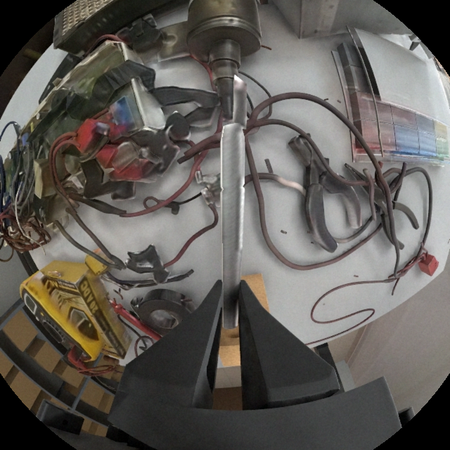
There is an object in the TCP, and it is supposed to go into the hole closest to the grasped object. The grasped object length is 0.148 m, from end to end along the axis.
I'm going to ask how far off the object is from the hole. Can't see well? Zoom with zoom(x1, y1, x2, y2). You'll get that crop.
zoom(160, 260, 260, 360)
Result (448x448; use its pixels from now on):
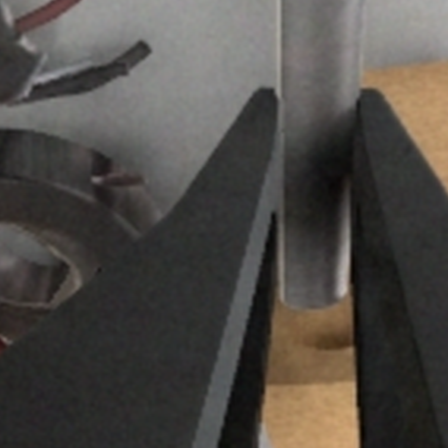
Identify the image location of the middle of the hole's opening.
(333,326)
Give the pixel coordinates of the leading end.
(310,301)
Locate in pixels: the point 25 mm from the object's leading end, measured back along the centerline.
(313,207)
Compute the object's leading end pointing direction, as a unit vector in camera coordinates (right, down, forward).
[0.00, 0.90, 0.43]
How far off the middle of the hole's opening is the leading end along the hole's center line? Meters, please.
0.0065 m
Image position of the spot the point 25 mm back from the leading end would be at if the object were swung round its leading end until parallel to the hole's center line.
(287,197)
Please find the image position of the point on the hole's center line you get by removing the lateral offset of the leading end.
(328,303)
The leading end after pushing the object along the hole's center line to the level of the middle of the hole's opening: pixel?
(315,324)
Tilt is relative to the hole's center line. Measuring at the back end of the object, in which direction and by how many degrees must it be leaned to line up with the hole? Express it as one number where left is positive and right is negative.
+7.6°
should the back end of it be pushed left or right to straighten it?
left
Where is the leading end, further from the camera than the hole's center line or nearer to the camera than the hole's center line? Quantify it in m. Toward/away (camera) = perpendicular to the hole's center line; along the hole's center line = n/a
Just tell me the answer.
0.0012 m further
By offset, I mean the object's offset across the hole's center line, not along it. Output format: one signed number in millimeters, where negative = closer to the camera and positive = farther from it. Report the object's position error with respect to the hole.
1.2
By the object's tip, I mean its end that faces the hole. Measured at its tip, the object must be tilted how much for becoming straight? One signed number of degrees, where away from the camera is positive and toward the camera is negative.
-6.6°
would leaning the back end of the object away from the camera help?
yes
